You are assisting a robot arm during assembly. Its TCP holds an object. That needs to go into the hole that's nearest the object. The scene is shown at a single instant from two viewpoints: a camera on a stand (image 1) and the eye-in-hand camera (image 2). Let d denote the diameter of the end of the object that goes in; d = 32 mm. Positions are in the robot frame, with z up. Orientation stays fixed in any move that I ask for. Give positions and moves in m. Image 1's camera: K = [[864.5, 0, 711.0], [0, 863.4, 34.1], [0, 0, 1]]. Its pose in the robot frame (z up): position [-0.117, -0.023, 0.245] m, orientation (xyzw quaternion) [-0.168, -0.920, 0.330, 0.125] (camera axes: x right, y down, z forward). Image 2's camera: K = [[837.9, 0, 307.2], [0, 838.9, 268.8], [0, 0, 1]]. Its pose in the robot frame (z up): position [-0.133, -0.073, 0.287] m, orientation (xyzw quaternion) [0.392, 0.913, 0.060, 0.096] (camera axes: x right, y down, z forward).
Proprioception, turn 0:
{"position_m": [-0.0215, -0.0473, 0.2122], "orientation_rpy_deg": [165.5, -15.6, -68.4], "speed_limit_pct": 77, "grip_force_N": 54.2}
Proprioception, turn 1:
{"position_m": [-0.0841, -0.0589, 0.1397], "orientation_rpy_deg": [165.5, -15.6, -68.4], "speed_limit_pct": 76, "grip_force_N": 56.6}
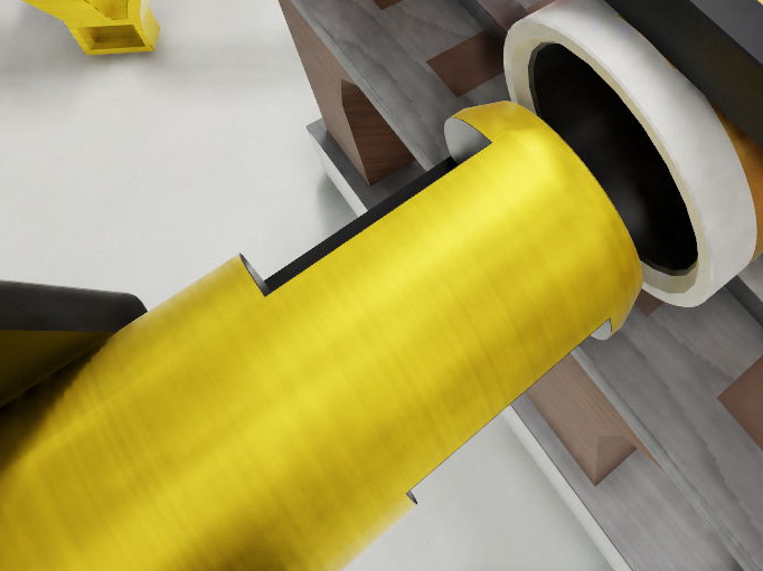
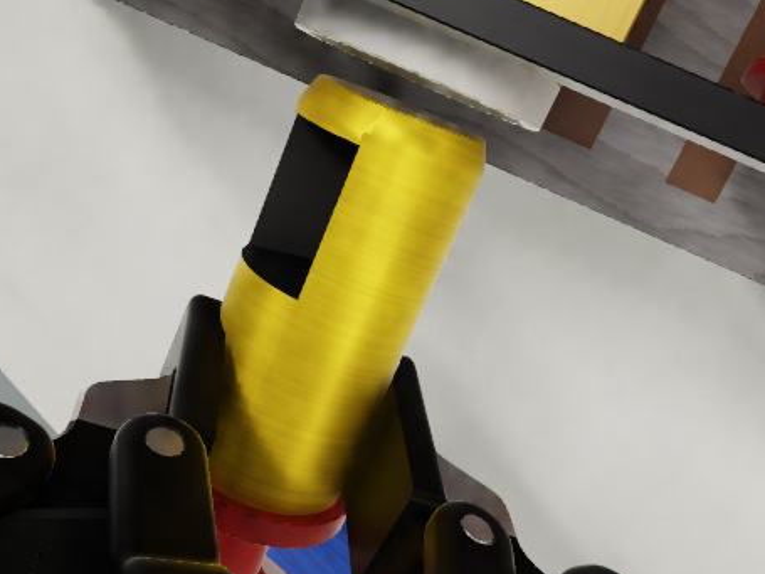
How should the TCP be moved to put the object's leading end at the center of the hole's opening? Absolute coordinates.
[-0.0888, -0.0605, 0.1422]
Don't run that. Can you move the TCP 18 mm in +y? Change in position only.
[0.0000, 0.0180, 0.0000]
